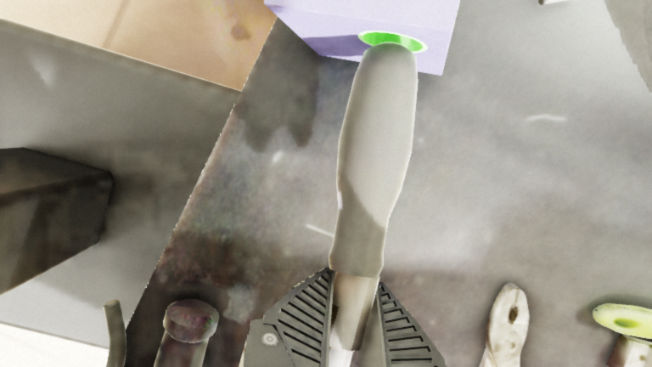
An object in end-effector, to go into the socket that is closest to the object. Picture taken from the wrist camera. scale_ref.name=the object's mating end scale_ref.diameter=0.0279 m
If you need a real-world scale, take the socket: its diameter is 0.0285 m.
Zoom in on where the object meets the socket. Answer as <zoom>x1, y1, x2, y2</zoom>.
<zoom>240, 0, 560, 320</zoom>
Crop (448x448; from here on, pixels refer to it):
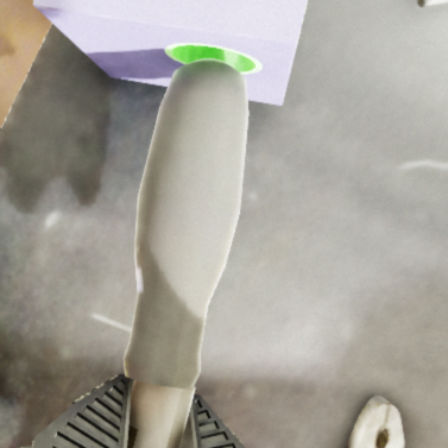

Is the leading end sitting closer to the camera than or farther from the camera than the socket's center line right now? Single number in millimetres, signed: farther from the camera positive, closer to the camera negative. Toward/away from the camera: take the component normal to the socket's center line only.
1.9

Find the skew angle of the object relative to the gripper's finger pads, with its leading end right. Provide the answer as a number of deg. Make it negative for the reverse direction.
-3

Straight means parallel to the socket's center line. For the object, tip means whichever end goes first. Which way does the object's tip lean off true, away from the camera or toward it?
Away

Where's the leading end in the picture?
(212, 67)

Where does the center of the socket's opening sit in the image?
(212, 59)

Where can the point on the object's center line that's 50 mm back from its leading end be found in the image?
(183, 210)

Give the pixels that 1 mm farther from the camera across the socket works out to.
0.8

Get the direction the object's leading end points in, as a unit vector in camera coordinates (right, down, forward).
[0.21, -0.97, 0.10]

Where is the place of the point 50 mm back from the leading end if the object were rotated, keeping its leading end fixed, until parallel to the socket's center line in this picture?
(180, 212)

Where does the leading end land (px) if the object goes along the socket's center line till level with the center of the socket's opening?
(214, 61)
